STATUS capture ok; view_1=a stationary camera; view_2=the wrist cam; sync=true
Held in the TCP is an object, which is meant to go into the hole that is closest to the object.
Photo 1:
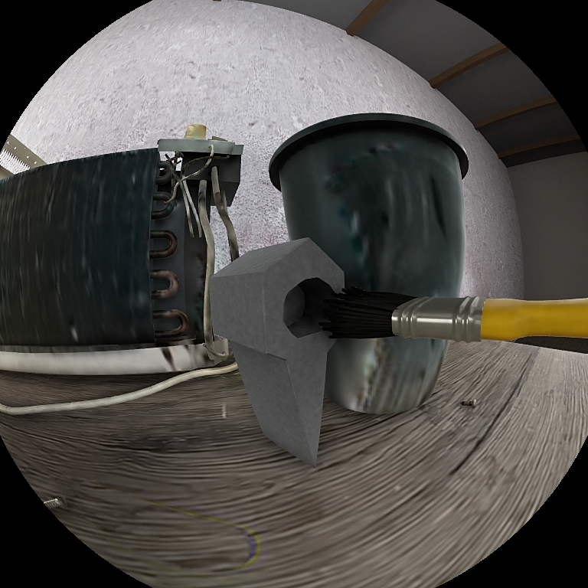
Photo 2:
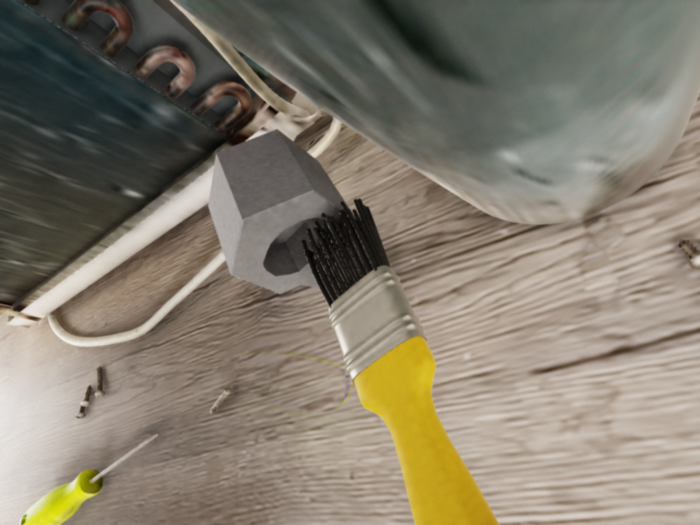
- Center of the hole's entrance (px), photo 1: (312, 305)
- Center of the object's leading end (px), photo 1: (340, 311)
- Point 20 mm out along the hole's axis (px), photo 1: (360, 309)
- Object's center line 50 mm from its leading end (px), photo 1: (462, 316)
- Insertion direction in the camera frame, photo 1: [-0.69, -0.02, 0.72]
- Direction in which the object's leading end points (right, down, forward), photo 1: [-0.61, 0.02, 0.79]
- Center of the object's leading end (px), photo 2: (333, 225)
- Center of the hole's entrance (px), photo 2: (295, 247)
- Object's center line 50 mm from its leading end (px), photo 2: (379, 340)
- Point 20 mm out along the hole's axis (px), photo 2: (314, 286)
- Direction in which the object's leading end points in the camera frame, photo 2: [-0.30, -0.73, 0.61]
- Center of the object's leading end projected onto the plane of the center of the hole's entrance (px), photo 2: (332, 223)
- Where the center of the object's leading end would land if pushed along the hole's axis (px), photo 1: (337, 311)
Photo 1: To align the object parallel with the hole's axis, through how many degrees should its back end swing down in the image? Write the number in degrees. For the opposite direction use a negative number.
1.2
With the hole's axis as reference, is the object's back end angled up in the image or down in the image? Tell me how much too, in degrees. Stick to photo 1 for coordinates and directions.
Up, 1.2 degrees
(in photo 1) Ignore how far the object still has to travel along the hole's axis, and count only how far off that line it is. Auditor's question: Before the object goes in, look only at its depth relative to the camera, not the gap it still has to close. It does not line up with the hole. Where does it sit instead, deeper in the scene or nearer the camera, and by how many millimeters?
Deeper in the scene, 16.3 mm
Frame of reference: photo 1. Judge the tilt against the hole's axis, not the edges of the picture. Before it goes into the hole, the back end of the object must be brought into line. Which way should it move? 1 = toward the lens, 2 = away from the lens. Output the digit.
2
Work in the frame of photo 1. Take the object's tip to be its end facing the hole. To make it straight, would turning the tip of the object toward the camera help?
Yes
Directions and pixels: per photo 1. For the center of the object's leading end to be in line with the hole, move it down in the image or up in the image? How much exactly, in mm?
Up, 1.5 mm
